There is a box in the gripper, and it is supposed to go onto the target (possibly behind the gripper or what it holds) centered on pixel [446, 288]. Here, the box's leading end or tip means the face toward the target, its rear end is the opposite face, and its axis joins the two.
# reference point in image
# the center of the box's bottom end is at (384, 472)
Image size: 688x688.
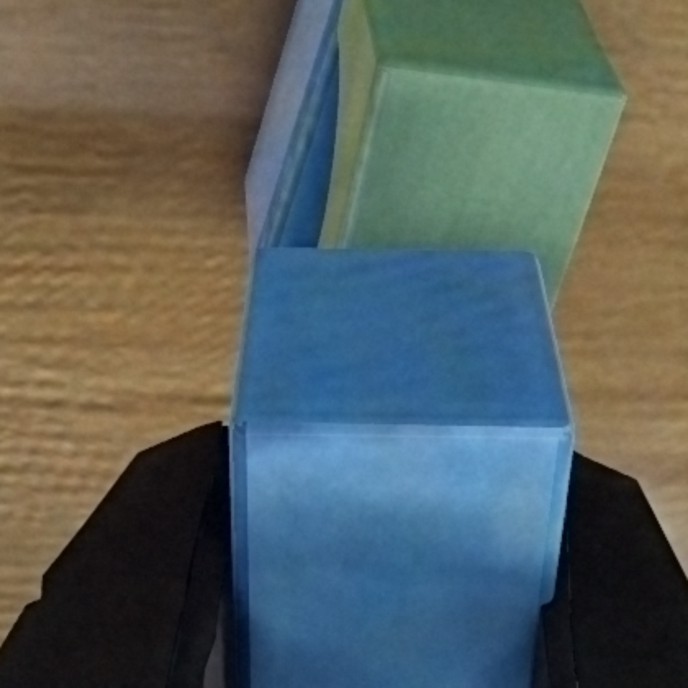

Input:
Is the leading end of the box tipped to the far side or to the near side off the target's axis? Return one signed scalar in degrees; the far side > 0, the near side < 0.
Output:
6

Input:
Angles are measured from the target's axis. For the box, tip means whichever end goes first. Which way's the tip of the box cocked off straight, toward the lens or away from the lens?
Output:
Away

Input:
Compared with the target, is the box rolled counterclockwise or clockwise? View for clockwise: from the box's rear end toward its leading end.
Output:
counterclockwise

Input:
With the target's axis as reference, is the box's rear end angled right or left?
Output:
left

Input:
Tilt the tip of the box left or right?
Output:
Left

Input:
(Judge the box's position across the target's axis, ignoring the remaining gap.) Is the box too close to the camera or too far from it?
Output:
Too far

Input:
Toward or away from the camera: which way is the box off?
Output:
Away from the camera

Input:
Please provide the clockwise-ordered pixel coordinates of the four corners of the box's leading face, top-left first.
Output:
(252, 233), (539, 246), (494, 669), (257, 657)

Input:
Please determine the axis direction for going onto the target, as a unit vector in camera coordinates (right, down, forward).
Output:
[-0.08, -0.57, 0.82]

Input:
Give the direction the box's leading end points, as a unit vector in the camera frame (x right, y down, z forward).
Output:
[0.04, -0.49, 0.87]

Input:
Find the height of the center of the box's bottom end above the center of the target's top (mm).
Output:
27.6

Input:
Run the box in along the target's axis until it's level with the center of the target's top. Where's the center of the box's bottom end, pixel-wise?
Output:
(366, 316)
